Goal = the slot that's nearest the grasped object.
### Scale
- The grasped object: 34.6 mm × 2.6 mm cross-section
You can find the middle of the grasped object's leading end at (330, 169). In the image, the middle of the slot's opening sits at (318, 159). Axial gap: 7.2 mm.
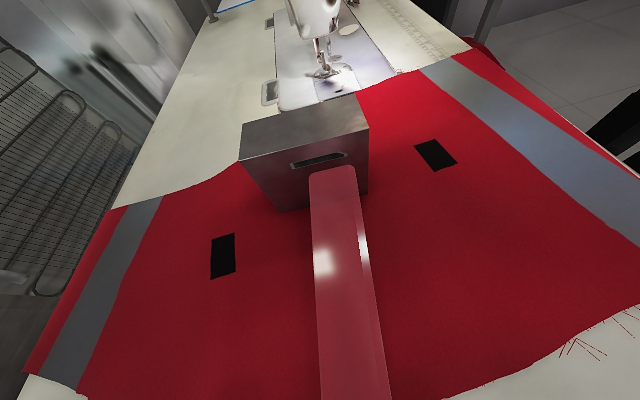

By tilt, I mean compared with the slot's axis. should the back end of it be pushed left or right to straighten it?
right
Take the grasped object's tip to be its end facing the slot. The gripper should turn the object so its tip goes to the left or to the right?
So the tip goes to the left.
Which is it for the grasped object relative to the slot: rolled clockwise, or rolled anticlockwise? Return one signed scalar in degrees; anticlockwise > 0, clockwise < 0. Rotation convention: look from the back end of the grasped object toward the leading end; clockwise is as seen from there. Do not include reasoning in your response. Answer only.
9.1
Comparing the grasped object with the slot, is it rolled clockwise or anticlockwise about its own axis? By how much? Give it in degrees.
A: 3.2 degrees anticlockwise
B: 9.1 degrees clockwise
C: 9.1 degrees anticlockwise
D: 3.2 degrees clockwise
C
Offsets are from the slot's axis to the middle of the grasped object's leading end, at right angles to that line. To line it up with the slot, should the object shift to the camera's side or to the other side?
the camera's side
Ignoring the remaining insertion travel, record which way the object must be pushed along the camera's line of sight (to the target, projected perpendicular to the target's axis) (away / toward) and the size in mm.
Toward, 5 mm
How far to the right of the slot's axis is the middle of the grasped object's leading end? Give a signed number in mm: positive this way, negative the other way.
7
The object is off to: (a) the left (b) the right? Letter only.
b
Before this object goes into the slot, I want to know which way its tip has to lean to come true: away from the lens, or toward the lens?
Away from the lens
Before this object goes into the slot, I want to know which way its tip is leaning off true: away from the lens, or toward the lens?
Toward the lens
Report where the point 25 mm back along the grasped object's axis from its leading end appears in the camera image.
(334, 201)
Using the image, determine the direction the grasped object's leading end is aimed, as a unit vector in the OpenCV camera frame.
[-0.07, -0.93, 0.37]
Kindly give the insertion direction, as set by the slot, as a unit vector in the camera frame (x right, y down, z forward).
[-0.14, -0.83, 0.54]
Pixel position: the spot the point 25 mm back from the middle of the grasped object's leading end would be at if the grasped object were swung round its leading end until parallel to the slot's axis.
(336, 197)
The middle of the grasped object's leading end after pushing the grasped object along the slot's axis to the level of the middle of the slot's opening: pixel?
(329, 162)
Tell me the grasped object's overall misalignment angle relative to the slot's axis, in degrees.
11.4
